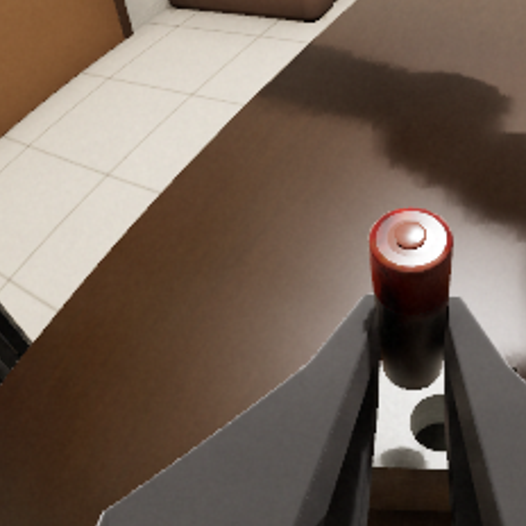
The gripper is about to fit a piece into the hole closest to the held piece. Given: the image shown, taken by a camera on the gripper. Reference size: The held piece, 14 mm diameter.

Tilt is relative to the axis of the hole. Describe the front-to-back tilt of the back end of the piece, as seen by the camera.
Leaning toward the camera

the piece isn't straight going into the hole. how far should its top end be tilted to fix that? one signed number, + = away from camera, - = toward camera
+4°

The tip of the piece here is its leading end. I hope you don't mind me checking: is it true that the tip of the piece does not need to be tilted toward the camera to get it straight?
No

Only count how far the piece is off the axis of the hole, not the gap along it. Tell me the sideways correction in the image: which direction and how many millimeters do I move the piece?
Right, 7.7 mm

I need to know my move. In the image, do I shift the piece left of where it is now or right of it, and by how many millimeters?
Right of it, 7.7 mm

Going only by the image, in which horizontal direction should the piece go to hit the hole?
Rightward

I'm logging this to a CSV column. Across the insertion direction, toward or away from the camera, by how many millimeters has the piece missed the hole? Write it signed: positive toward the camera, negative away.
-2.9

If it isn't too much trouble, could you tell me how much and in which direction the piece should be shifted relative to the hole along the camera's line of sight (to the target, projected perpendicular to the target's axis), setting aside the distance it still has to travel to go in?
2.9 mm toward the camera
